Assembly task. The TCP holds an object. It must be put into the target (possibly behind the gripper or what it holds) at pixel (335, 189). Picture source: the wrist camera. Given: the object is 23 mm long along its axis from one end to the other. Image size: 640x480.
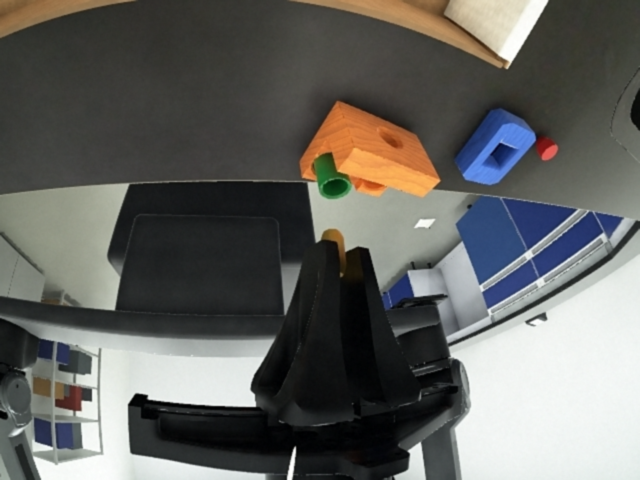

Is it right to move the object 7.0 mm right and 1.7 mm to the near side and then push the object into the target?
Not yet. Tilt the object's rear end 6° right, pivoting on its leading end. Then make that move, and push it straight in.
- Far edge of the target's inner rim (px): (337, 197)
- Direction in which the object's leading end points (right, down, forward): [-0.05, -0.88, 0.48]
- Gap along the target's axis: 25.4 mm
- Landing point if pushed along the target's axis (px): (323, 193)
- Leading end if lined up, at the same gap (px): (344, 227)
